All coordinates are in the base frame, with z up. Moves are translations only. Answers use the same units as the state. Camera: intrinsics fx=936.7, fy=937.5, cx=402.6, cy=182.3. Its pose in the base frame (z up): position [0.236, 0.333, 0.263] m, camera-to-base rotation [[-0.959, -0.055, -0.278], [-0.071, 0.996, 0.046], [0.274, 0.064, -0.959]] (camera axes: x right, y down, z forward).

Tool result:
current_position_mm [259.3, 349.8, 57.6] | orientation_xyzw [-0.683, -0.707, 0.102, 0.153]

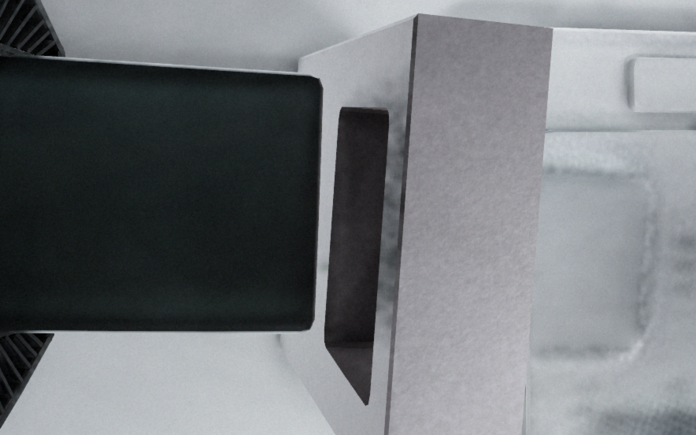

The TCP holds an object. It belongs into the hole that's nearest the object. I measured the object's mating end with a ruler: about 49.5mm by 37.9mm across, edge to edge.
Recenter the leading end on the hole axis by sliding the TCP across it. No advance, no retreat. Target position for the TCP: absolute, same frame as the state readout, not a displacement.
[259.3, 357.0, 64.0]
